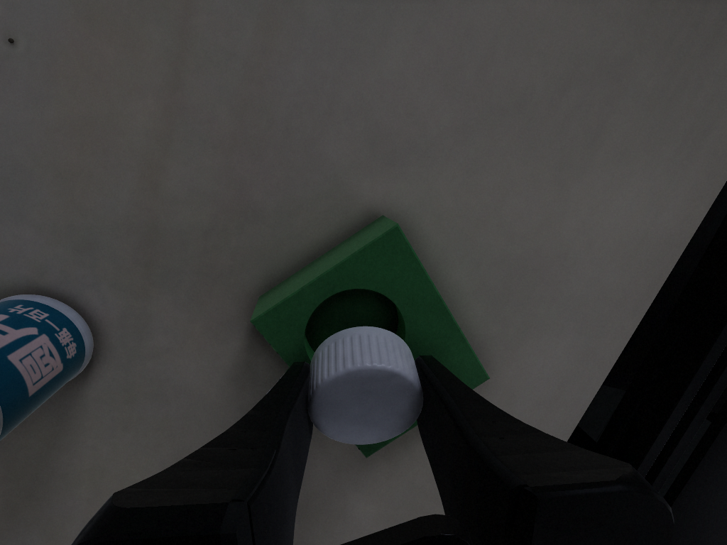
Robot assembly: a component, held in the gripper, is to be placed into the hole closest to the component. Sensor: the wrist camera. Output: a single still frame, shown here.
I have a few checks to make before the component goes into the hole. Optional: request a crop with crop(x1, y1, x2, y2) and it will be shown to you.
crop(260, 250, 470, 460)
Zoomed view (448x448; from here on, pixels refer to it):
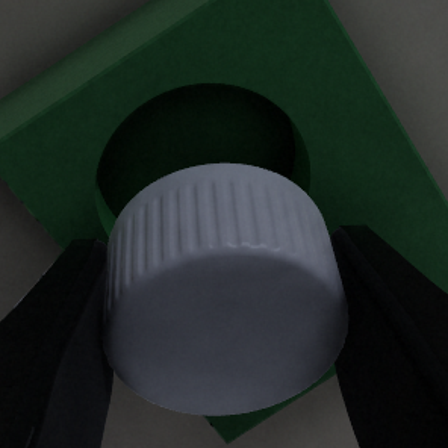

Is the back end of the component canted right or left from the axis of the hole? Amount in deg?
left, 7 degrees

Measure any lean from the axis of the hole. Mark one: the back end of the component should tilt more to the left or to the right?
right

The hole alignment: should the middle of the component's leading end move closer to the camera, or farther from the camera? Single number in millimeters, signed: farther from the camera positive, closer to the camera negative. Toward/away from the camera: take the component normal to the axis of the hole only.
-6.4

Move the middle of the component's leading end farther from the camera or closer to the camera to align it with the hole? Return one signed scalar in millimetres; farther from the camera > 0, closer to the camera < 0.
-6.4

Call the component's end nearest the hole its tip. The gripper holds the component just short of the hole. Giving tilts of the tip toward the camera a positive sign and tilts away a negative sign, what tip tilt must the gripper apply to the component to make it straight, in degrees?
-11°

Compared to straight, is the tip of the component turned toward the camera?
Yes

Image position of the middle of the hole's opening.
(205, 186)

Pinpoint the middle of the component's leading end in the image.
(218, 248)

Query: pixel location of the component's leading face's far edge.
(242, 321)

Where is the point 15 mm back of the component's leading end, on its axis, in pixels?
(225, 323)

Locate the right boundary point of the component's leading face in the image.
(325, 225)

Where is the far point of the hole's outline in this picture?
(231, 275)

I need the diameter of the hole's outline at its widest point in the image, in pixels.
218 px

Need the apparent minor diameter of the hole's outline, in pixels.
194 px

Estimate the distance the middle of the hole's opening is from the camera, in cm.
12.9 cm

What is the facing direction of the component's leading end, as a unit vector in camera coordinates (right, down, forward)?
[-0.08, -0.48, 0.87]

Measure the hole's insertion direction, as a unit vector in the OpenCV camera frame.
[-0.16, -0.28, 0.95]

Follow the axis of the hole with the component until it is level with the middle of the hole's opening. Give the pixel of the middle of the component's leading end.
(209, 219)
